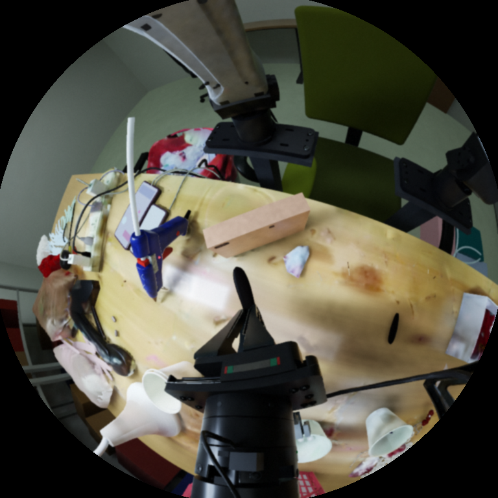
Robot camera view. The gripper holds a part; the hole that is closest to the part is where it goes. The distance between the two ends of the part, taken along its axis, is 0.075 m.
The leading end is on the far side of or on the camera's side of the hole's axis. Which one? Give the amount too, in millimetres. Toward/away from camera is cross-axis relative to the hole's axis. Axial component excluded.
Hard to tell from this view: probably between 13.0 mm to the camera's side and 2.0 mm to the far side. I'd look again from closer, or from another side.

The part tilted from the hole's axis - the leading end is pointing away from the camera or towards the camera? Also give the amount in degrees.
2.6 degrees towards

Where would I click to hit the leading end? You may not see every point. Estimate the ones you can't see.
[236, 266]

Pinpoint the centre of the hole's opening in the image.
[221, 245]

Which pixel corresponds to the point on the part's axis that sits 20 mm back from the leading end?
[242, 284]

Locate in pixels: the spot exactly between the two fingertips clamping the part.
[251, 312]

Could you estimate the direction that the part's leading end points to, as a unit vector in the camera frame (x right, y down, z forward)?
[-0.29, -0.93, 0.22]

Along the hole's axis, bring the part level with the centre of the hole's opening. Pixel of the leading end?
[229, 243]
